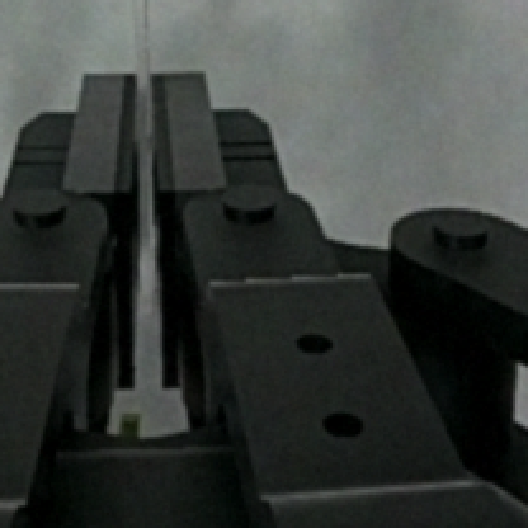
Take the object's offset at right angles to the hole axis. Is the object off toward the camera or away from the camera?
away from the camera
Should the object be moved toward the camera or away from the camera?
toward the camera
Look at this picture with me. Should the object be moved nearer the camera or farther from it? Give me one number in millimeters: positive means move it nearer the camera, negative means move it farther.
+5 mm
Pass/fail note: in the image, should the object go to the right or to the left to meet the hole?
To the left
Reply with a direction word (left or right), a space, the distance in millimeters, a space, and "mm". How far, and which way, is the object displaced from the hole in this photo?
right 3 mm
